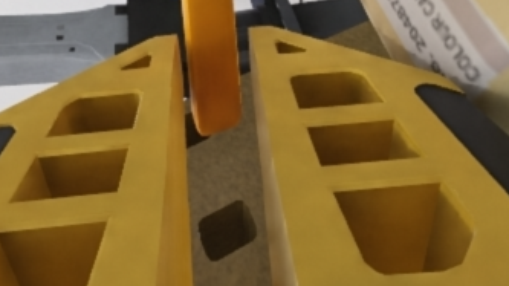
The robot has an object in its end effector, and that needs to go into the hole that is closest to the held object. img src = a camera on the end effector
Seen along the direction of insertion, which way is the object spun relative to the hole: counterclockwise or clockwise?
It's spun clockwise.
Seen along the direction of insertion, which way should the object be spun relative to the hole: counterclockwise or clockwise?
It should be spun counterclockwise.
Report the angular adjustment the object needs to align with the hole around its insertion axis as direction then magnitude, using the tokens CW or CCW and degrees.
CCW 7
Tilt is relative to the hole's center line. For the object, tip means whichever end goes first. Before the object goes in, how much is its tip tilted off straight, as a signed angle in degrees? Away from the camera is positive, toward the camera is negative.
-3°
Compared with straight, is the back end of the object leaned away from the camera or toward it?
Away from the camera
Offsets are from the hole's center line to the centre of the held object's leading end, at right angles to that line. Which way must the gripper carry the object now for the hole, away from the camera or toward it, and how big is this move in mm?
Toward the camera, 6 mm.
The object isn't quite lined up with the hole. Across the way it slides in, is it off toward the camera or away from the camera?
away
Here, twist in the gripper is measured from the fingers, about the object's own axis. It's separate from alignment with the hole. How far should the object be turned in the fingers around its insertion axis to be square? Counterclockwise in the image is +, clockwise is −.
-14°
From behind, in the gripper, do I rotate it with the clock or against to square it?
with
